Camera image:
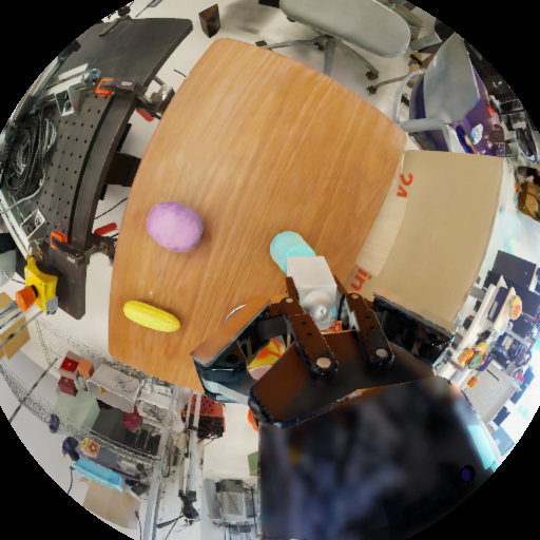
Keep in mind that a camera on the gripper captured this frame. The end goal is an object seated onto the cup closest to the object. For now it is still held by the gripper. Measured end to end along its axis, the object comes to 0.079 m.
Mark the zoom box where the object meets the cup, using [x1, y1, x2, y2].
[250, 220, 370, 340]
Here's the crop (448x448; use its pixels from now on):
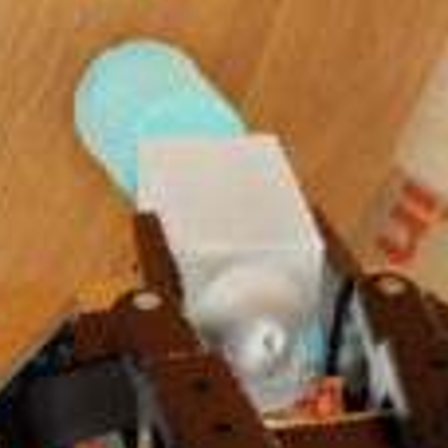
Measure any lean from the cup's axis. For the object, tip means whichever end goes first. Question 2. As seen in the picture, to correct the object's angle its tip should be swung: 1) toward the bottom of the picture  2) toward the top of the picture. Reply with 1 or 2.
1
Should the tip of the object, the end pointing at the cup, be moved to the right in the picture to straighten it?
No
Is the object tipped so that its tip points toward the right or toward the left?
Its tip points toward the right.
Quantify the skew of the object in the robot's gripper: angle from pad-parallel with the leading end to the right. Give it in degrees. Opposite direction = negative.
0.5
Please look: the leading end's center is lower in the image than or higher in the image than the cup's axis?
Lower
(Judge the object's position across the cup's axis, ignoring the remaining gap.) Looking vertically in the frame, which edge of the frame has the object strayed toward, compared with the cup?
The bottom edge
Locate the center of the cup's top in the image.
(187, 161)
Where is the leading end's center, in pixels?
(205, 199)
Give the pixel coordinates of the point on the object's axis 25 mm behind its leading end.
(221, 242)
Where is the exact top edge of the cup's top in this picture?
(190, 93)
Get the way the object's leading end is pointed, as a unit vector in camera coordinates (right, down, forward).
[0.01, -0.37, 0.93]
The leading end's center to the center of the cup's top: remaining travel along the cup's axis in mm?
Unclear from this far: roughly 15 to 38 mm. A closer look would settle it.
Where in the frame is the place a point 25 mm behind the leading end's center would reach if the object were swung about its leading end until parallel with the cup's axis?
(235, 236)
